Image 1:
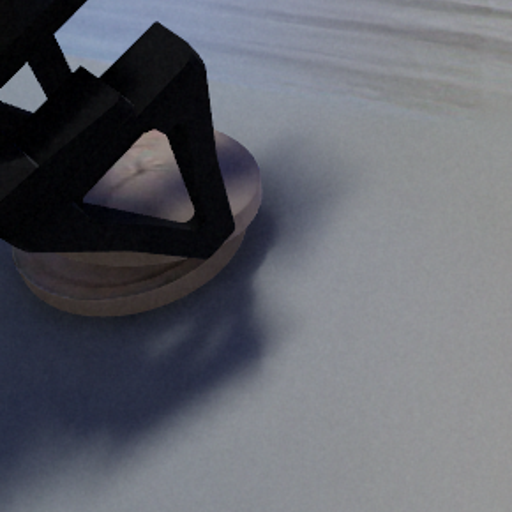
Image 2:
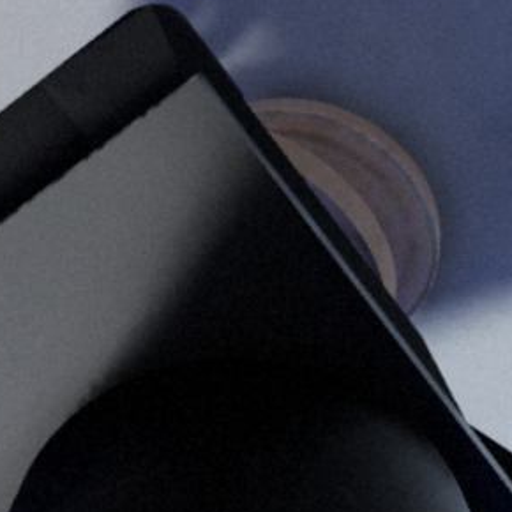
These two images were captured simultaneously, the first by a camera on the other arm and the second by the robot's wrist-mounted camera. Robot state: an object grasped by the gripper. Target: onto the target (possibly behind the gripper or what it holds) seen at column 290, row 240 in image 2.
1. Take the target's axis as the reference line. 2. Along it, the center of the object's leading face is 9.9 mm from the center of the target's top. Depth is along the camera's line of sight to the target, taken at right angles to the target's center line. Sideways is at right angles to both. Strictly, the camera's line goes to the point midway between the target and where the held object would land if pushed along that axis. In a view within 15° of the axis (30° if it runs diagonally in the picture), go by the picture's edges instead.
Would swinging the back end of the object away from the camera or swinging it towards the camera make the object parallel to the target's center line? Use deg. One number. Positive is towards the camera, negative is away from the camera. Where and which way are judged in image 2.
11.2
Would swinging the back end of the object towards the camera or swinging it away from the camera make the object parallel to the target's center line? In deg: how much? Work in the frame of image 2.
11.2° towards
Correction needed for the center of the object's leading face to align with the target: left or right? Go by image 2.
Right
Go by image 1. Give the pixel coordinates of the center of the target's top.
(127, 216)
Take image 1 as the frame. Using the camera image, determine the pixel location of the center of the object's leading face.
(141, 197)
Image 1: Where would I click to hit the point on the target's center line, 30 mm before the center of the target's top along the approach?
(94, 149)
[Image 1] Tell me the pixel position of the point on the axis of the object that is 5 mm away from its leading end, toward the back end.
(139, 185)
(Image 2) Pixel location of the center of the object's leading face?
(251, 247)
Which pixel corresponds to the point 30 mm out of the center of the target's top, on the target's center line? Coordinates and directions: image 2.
(262, 307)
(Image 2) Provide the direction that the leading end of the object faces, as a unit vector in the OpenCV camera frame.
[0.46, -0.51, 0.73]
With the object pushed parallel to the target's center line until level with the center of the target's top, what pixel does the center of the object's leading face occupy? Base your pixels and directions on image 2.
(261, 227)
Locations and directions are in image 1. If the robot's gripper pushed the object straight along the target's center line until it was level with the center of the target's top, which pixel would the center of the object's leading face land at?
(151, 218)
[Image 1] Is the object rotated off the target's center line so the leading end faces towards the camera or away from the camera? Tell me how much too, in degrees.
3.6° towards
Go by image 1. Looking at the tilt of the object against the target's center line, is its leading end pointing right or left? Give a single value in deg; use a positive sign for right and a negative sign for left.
-12.8
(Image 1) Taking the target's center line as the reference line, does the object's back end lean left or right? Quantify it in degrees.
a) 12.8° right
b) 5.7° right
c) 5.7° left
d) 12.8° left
a
